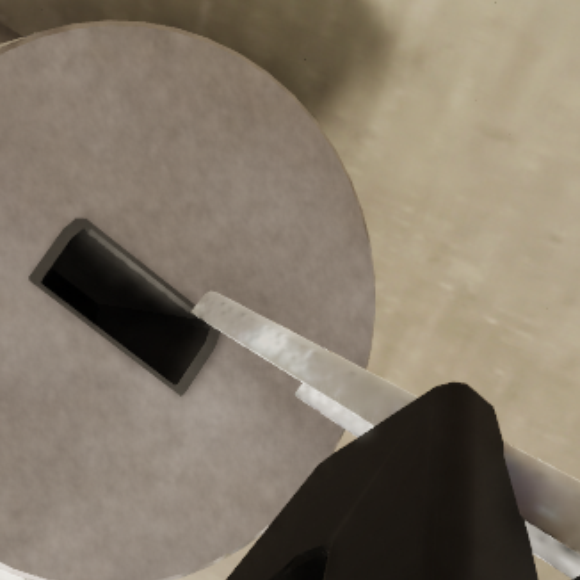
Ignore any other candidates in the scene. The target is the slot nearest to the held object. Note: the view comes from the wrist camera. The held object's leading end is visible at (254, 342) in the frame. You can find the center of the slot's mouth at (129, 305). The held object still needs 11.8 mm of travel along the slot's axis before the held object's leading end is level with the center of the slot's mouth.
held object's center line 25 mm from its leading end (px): (313, 378)
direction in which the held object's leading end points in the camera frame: [-0.22, -0.06, 0.97]
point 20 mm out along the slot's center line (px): (197, 315)
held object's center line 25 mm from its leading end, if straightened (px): (362, 362)
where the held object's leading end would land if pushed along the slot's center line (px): (211, 335)

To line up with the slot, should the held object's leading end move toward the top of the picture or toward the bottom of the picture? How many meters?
up, 0.0019 m

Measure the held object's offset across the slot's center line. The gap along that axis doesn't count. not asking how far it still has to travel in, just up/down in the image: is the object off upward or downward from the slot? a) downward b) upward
a

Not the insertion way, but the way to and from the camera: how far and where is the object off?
11.1 mm too far from the camera

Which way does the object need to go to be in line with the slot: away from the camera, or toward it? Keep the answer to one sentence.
It needs to go toward the camera.

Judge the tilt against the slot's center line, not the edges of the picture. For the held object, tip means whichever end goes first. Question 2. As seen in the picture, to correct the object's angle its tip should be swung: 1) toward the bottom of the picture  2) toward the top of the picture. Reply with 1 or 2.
1

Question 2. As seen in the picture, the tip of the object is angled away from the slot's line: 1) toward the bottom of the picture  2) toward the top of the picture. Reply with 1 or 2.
2

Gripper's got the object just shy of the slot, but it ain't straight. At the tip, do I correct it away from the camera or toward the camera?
Toward

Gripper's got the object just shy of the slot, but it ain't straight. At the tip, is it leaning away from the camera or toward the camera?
Away
